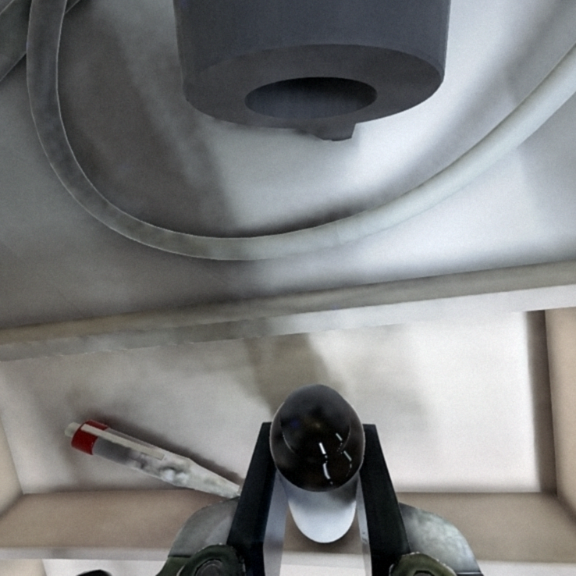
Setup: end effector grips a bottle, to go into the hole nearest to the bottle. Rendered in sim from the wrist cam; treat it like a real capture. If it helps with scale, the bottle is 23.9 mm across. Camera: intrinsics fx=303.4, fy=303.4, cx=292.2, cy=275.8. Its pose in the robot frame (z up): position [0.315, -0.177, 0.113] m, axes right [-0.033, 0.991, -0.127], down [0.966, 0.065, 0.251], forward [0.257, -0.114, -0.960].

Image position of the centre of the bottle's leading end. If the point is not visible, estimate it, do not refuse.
(314, 415)

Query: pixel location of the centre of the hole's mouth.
(310, 102)

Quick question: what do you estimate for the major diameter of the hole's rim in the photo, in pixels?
133 px

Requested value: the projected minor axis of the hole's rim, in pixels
41 px

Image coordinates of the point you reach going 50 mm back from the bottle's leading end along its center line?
(321, 485)

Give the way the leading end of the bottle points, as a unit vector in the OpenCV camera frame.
[-0.09, -0.76, -0.64]

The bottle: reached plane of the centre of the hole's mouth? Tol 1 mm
No

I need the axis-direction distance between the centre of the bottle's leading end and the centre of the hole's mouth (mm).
66.8 mm

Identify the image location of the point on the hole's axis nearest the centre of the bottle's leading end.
(313, 395)

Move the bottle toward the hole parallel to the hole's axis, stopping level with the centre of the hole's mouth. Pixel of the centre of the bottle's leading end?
(311, 89)

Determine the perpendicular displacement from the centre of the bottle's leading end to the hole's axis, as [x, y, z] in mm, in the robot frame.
[0.0, -0.8, -7.3]

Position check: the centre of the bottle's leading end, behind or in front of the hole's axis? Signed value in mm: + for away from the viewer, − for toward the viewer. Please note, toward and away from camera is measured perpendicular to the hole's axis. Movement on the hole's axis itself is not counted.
-7.4

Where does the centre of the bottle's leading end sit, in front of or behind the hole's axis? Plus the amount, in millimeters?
In front, 7.4 mm

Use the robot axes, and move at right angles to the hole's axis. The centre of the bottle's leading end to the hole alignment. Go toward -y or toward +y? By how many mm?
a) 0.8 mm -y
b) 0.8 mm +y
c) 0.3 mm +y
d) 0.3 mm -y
a

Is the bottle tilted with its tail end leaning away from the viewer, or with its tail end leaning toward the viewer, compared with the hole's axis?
Away

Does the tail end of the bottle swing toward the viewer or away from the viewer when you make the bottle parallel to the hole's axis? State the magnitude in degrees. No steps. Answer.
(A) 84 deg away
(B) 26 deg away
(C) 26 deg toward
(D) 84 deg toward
C

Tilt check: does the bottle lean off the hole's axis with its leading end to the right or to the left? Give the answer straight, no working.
Left

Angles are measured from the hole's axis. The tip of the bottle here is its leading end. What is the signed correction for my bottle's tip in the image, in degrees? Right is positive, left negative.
2°

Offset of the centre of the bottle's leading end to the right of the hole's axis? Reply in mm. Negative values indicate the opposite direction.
0.3

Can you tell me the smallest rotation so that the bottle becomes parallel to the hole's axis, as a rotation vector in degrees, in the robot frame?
[2, -26, -1]

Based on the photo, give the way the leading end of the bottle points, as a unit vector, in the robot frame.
[-0.90, -0.07, 0.43]
